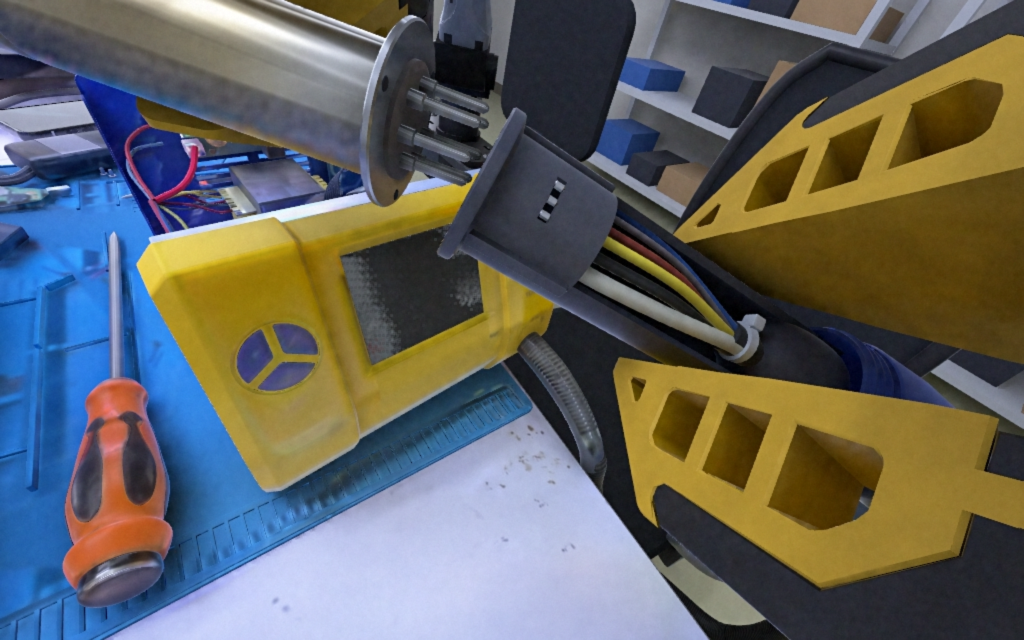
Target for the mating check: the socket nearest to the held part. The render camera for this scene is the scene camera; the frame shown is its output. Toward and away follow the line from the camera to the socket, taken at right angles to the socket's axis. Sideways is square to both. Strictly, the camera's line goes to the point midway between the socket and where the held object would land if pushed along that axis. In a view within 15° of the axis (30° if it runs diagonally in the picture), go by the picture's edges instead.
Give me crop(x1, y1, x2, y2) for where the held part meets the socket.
crop(120, 0, 640, 520)
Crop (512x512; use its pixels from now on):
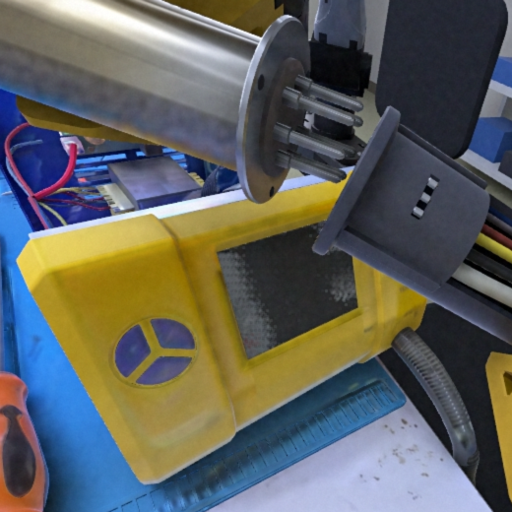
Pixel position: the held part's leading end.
[352, 146]
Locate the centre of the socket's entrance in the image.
[348, 180]
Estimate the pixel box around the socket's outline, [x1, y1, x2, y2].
[322, 128, 376, 229]
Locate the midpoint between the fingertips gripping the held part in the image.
[1, 52]
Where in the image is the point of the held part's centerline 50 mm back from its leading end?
[60, 40]
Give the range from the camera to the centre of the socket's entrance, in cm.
8.0 cm
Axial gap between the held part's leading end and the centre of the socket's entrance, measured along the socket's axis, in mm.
2 mm
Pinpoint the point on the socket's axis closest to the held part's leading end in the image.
[338, 174]
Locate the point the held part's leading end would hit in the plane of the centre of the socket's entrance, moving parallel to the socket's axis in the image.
[362, 152]
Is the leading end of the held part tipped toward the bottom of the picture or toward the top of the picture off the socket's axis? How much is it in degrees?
Up, 12°
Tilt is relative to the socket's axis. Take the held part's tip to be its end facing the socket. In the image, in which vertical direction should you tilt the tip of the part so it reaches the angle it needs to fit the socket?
Down
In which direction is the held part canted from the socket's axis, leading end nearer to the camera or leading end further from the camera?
Nearer
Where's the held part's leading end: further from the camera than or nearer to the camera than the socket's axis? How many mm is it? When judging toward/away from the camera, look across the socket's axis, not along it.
Can't tell exactly from this view: probably between 23 mm nearer and 1 mm nearer. A closer look or another angle would help.
